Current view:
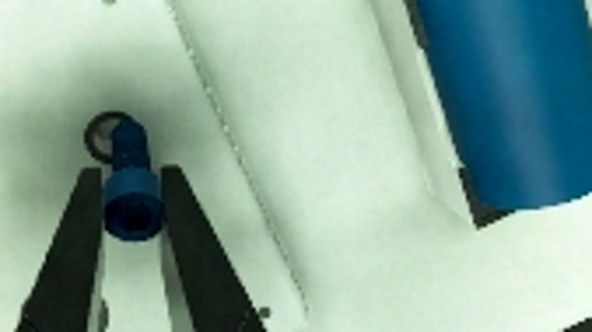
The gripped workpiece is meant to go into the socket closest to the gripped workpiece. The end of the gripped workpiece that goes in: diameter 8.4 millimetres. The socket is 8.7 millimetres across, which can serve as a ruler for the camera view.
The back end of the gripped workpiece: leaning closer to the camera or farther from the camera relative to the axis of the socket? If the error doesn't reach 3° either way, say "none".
Farther

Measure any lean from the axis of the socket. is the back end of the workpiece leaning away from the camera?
yes

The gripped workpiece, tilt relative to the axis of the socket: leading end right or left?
Right

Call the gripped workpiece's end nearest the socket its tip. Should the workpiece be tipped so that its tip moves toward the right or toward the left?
Its tip should move toward the left.
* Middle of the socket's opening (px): x=112, y=138
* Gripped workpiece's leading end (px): x=128, y=135
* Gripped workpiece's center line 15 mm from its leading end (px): x=130, y=174
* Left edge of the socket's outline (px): x=93, y=141
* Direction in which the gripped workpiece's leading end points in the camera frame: [-0.07, -0.56, 0.82]
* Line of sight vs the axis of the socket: 20°
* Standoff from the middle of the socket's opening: 2.0 mm
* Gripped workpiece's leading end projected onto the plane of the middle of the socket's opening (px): x=127, y=132
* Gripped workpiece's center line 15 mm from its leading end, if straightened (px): x=133, y=159
